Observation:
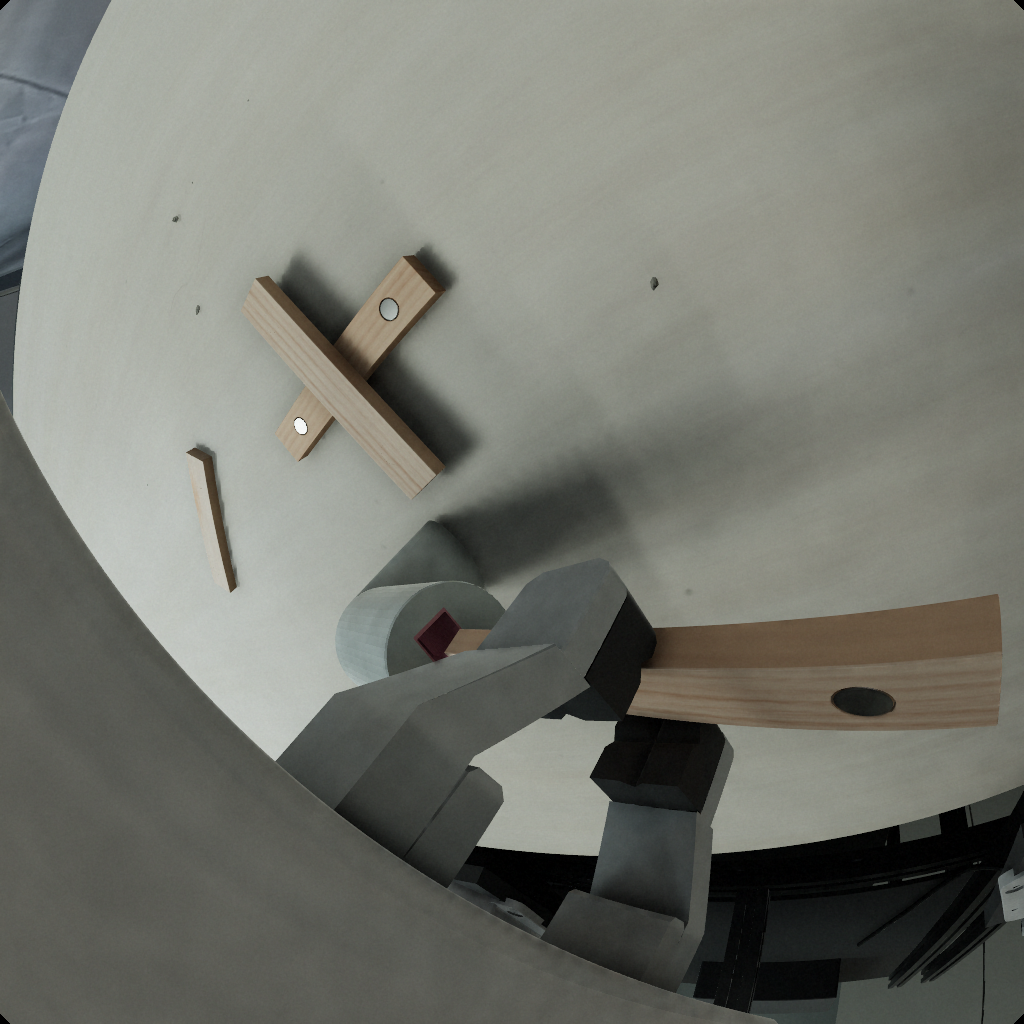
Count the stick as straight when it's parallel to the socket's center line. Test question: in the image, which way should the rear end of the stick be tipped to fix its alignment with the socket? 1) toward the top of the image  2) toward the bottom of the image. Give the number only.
2
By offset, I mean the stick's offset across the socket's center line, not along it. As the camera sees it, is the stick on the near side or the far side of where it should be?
the far side
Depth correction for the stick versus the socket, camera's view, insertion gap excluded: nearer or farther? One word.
nearer
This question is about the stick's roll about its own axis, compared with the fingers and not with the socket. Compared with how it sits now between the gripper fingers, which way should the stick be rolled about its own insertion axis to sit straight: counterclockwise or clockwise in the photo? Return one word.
clockwise
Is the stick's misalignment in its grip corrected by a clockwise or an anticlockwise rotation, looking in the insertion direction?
Clockwise
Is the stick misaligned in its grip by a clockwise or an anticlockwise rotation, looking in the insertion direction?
Anticlockwise
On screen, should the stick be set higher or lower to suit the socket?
higher
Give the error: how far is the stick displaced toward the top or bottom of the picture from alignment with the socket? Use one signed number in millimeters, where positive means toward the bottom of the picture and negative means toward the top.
+1 mm
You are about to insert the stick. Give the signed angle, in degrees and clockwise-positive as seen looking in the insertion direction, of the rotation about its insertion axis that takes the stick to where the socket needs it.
+9°
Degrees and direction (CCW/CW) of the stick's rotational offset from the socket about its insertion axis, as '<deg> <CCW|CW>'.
9 CCW
